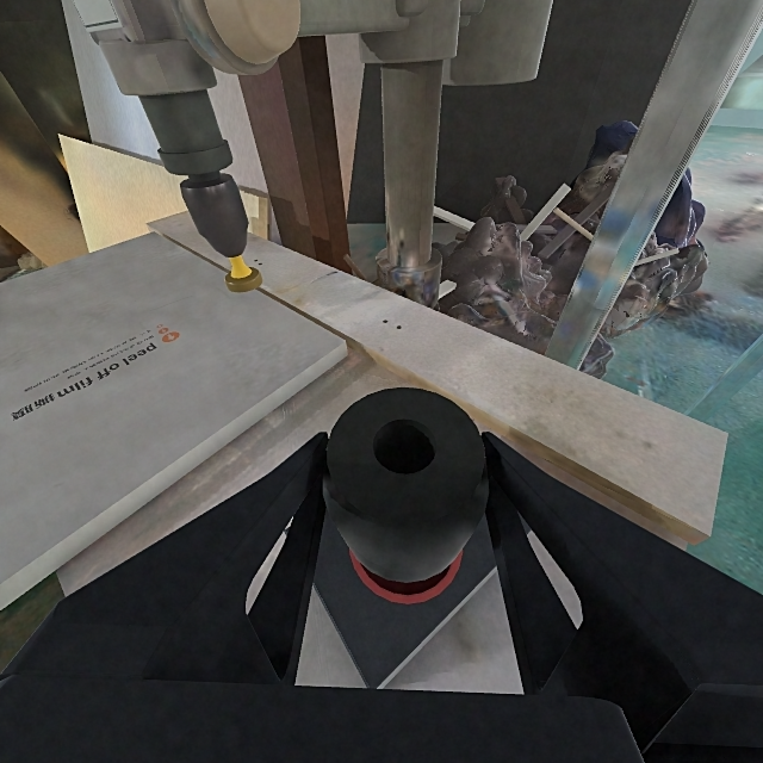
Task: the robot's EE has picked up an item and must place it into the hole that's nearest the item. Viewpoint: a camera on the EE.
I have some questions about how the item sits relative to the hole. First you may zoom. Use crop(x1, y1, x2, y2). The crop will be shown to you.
crop(270, 420, 610, 760)
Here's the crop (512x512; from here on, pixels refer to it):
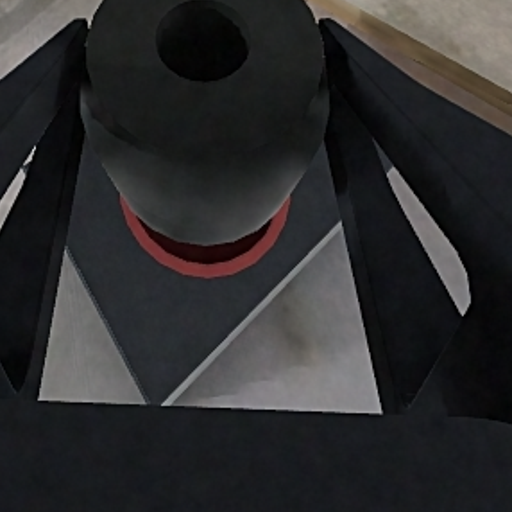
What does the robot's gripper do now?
Shift the item 1 mm to the right and 9 mm away from the viewer. Then slide it straight in.
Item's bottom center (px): (201, 137)
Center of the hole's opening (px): (203, 176)
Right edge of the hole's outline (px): (279, 180)
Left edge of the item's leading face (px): (108, 133)
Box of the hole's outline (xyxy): [129, 105, 279, 264]
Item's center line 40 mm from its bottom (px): (202, 54)
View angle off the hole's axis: 19°
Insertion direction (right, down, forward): [0.04, 0.69, 0.72]
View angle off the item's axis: 22°
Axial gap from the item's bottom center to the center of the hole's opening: 55 mm
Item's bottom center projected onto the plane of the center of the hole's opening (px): (201, 204)
